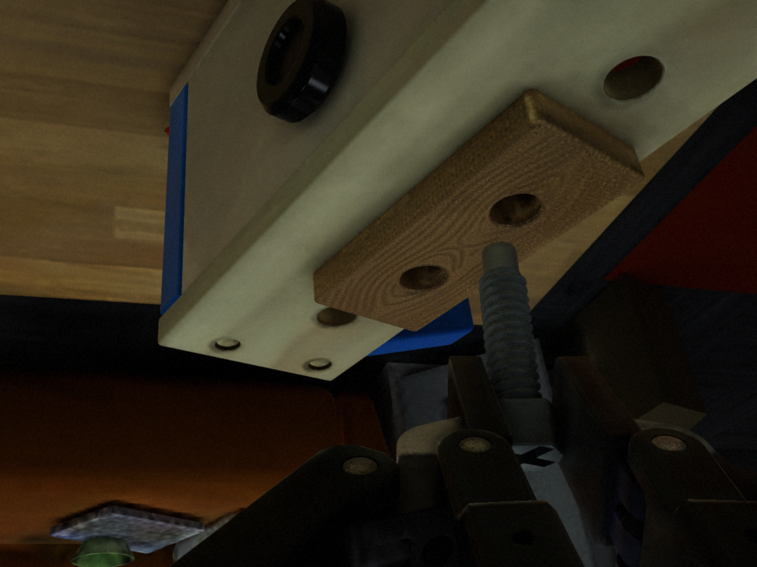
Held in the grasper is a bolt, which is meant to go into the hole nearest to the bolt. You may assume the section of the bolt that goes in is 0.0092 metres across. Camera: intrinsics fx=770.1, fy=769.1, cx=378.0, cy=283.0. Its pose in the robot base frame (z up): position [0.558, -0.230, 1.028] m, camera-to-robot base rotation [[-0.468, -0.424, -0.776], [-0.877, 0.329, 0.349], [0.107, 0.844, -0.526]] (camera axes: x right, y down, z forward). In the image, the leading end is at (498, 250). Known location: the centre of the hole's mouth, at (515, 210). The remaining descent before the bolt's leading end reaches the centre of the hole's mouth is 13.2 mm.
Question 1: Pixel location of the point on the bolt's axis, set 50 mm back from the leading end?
(521, 448)
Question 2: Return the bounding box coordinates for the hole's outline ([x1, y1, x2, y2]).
[490, 194, 541, 226]
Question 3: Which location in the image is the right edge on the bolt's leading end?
(516, 247)
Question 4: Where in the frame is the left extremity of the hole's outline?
(490, 217)
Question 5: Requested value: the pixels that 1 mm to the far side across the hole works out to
2.3
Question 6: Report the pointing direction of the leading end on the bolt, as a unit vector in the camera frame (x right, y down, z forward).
[-0.01, -0.85, 0.53]
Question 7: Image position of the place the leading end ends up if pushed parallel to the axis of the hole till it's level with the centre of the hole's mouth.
(488, 207)
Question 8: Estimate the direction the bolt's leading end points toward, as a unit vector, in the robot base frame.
[-0.04, -0.08, -1.00]
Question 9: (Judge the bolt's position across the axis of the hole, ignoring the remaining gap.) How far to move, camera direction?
4 mm away from the camera.
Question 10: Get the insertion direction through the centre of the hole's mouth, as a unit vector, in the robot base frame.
[0.00, 0.00, -1.00]
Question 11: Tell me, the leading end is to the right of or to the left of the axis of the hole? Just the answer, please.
Left
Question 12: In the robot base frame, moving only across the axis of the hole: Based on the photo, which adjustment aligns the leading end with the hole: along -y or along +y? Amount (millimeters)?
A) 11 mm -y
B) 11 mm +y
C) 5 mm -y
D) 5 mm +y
C
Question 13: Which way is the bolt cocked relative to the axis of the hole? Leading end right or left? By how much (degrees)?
Right, 5.3°
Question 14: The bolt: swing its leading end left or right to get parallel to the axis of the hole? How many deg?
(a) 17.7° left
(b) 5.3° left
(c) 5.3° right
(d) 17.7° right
b
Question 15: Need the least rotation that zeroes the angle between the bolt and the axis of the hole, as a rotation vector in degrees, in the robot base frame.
[5, -2, 0]
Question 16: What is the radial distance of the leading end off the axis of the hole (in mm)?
8 mm
